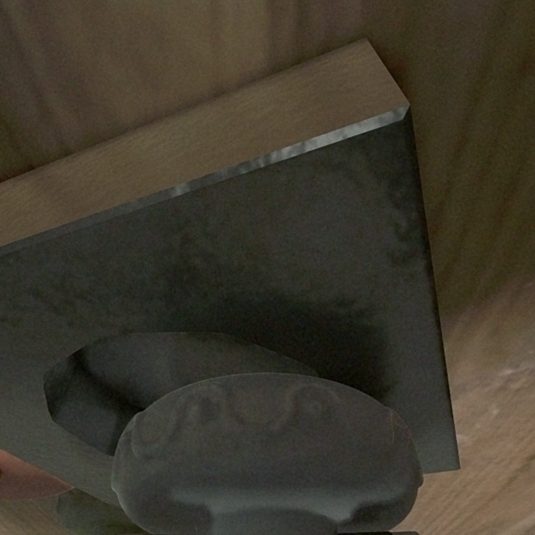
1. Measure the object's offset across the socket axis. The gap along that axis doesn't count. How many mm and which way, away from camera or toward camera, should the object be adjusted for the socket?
2.0 mm away from the camera.
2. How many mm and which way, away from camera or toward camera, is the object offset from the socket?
2.0 mm toward the camera.
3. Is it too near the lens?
Yes
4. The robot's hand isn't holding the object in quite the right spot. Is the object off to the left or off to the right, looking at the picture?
It's off to the right.
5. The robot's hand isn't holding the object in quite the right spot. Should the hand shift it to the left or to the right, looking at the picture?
It should shift it to the left.
